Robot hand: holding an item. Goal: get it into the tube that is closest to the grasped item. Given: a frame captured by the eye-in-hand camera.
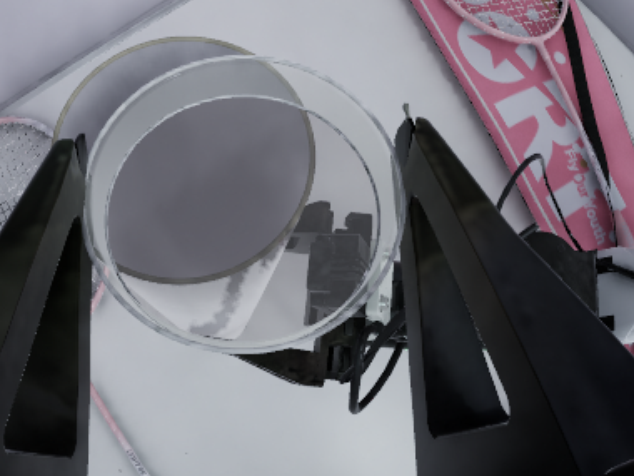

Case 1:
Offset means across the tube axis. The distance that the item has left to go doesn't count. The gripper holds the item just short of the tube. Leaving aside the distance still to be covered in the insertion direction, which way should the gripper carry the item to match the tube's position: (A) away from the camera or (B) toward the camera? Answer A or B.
A
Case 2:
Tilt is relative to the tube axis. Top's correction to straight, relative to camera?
6° toward the camera.
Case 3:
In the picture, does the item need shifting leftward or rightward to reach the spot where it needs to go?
It needs shifting leftward.
